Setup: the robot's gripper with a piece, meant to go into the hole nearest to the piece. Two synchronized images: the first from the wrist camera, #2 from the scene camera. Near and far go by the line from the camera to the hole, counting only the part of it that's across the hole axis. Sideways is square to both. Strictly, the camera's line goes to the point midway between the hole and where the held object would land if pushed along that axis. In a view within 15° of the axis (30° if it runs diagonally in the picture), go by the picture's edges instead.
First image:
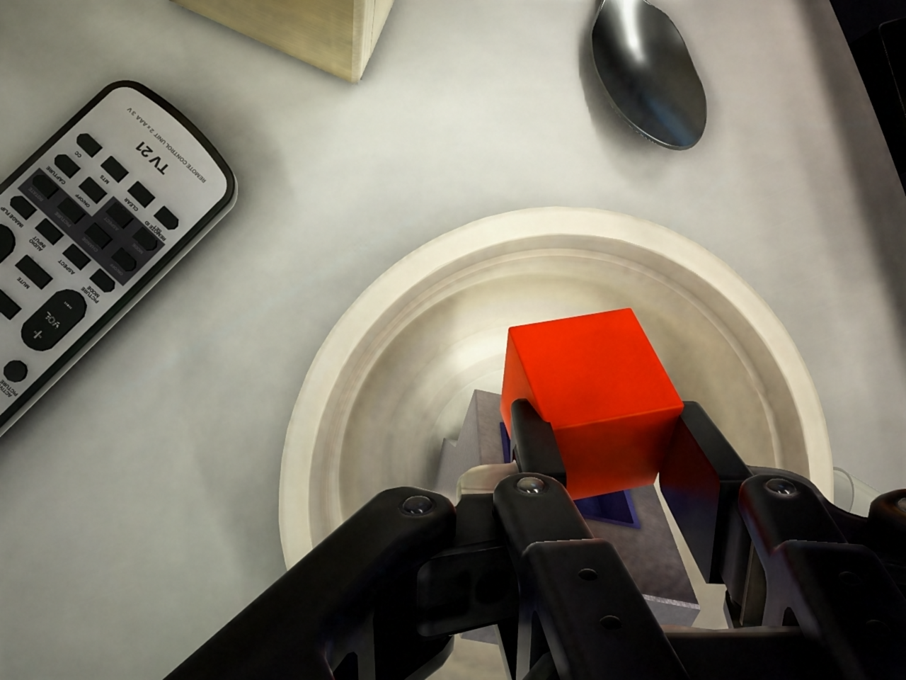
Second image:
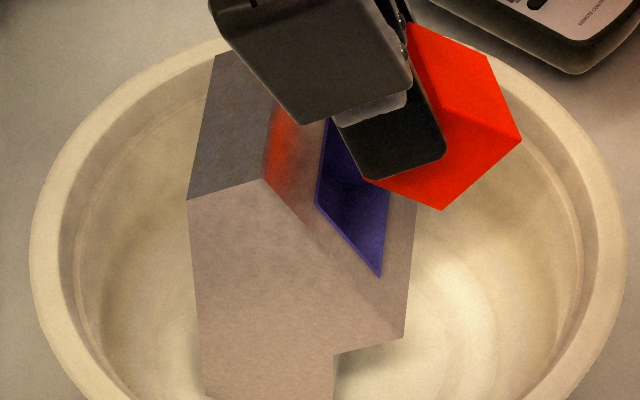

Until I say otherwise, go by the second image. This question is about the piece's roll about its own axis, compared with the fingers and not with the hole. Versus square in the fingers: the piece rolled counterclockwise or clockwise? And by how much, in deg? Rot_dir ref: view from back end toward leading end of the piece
Counterclockwise, 13°

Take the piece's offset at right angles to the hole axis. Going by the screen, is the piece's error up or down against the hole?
The error is up on the screen.

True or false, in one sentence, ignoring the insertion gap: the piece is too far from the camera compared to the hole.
False, it is not too far from the camera.

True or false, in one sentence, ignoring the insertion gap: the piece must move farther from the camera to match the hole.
True, it must move farther from the camera.

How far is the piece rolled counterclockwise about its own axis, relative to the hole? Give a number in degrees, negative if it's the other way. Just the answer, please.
+15

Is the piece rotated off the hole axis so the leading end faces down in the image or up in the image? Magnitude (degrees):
Down, 23°

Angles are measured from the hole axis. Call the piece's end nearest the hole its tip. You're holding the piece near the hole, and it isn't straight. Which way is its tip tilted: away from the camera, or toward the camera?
away

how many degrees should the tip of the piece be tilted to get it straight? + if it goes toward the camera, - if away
+3°
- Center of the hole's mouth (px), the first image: [566, 472]
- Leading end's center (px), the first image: [574, 444]
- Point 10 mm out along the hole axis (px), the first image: [579, 441]
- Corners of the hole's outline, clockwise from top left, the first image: [505, 425], [610, 448], [634, 524], [514, 500]
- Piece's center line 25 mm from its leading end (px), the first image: [588, 375]
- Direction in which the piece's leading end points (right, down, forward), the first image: [-0.01, 0.69, 0.72]
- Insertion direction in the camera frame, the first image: [-0.26, 0.85, 0.46]
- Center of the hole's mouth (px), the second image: [354, 191]
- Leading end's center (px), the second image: [386, 152]
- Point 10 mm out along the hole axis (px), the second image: [387, 181]
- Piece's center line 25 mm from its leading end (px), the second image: [454, 91]
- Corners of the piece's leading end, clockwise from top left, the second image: [330, 92], [409, 126], [442, 211], [362, 180]
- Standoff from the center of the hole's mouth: 13.2 mm
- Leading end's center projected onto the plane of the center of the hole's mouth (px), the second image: [342, 165]
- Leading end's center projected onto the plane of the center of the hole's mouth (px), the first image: [556, 486]

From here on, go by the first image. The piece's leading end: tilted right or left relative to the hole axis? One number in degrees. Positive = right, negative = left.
+7

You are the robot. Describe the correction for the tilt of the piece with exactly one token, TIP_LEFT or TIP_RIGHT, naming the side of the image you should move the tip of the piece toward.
TIP_LEFT
